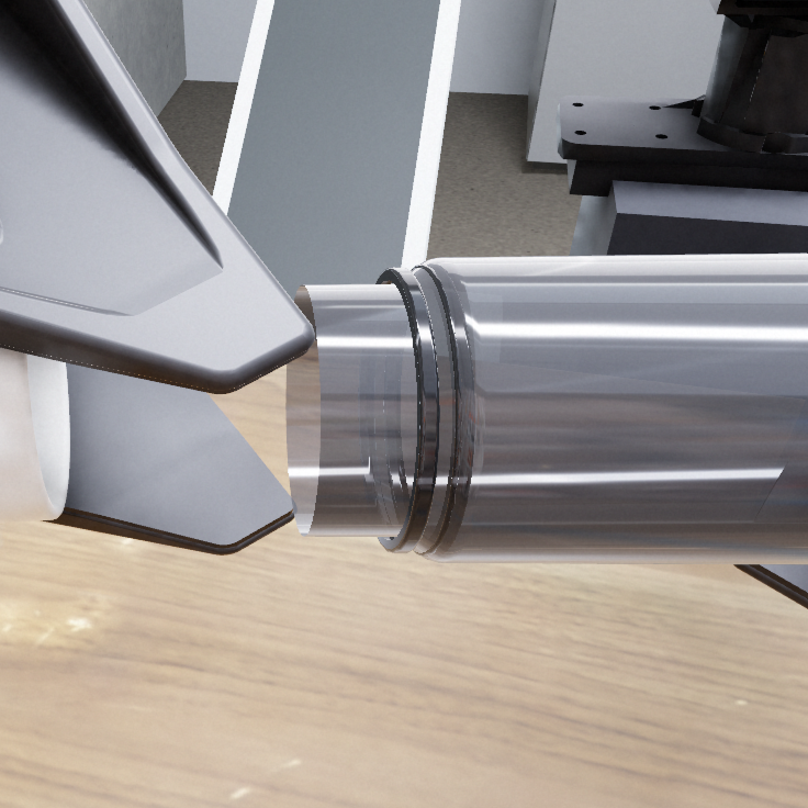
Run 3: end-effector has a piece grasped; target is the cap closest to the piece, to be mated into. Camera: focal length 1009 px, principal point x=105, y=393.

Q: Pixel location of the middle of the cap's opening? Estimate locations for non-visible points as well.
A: x=49, y=380

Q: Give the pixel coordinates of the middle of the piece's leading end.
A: x=301, y=410

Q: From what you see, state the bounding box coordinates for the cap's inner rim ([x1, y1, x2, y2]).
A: [26, 254, 68, 505]

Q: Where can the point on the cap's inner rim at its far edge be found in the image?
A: x=66, y=381

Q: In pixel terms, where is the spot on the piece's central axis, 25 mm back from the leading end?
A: x=512, y=409

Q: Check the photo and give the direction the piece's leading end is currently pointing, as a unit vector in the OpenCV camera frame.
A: [-1.00, 0.00, 0.06]

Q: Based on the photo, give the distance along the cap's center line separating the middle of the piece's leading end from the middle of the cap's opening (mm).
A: 31

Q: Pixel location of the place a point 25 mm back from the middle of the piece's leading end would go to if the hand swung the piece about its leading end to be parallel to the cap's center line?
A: x=513, y=394

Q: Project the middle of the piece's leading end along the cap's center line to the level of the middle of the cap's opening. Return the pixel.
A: x=48, y=429

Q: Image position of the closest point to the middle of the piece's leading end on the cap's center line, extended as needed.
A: x=293, y=360

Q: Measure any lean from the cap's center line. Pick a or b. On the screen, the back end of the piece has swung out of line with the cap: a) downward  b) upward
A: a

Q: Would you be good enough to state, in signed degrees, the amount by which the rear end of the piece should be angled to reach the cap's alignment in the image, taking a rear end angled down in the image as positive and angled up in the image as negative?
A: -4.2°

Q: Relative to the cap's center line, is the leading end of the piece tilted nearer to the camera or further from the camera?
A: Nearer

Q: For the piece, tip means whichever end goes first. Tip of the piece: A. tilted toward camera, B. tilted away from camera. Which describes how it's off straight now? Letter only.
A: A

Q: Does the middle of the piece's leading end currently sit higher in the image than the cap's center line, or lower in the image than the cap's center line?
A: Lower

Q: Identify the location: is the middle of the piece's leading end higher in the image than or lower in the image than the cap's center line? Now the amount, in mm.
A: 6 mm lower

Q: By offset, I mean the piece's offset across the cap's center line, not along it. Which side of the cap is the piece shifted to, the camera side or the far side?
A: The camera side, 5 mm.
